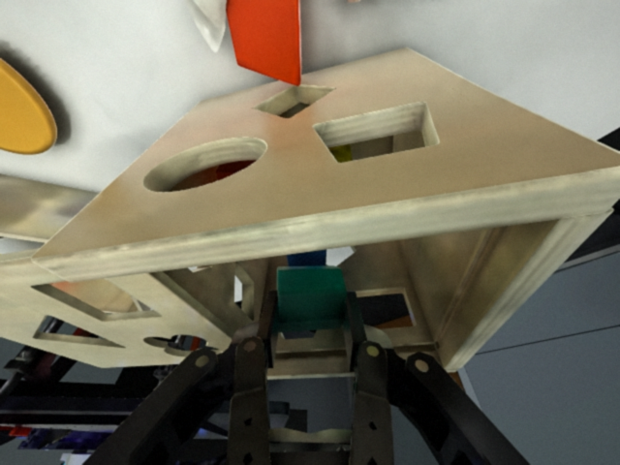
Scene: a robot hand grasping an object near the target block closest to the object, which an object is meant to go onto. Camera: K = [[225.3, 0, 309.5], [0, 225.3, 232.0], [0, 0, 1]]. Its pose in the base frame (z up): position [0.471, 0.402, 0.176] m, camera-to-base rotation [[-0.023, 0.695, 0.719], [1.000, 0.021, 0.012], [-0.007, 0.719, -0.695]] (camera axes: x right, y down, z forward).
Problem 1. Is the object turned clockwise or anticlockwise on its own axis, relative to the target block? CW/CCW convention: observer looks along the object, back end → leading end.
clockwise

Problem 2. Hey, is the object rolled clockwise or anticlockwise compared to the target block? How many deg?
8.5 deg clockwise

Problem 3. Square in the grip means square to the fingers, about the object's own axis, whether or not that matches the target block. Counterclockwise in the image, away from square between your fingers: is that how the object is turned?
No

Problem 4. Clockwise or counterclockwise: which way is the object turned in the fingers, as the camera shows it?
clockwise

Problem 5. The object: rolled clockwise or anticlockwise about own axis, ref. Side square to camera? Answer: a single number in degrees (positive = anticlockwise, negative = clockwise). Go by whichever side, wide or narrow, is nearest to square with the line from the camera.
-9.7

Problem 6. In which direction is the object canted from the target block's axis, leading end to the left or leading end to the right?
left

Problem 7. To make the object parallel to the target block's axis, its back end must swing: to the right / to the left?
left

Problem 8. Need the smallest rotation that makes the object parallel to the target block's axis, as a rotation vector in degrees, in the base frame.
[7, -1, 0]

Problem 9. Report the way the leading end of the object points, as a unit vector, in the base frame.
[-0.02, -0.12, -0.99]

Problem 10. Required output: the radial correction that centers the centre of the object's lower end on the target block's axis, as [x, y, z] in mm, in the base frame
[-0.2, 0.7, 0.0]
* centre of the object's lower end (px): [305, 272]
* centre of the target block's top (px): [306, 259]
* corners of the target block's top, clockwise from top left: [284, 246], [327, 246], [326, 270], [288, 271]
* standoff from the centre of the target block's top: 11 mm
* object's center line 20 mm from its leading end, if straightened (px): [304, 298]
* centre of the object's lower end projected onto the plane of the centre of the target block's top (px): [305, 259]
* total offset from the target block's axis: 1 mm
